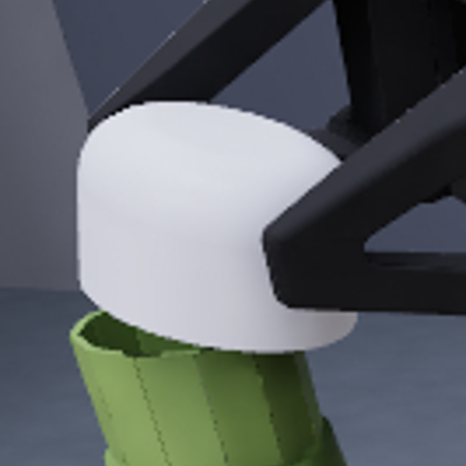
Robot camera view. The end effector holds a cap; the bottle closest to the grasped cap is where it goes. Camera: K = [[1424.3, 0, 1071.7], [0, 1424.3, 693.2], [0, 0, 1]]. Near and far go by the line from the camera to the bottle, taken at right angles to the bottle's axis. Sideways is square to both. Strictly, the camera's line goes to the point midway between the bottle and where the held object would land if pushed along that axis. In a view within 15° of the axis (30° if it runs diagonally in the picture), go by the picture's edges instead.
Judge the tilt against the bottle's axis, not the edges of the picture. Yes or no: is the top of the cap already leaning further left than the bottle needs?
no
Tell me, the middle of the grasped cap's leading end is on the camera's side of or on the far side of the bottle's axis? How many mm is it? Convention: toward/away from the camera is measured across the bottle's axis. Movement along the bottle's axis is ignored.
15.3 mm to the camera's side
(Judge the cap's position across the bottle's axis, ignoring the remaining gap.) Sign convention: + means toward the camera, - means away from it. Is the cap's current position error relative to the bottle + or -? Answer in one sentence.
The error is +.
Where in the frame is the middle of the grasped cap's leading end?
(223, 297)
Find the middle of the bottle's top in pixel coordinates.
(184, 321)
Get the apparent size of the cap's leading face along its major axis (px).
280
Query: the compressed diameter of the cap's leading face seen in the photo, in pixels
97
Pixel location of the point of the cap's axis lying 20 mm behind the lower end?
(227, 190)
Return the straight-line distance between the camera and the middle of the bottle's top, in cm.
32.9 cm
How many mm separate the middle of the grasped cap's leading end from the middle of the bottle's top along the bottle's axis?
8.4 mm
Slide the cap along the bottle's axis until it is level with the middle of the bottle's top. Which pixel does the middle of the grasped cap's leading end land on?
(236, 341)
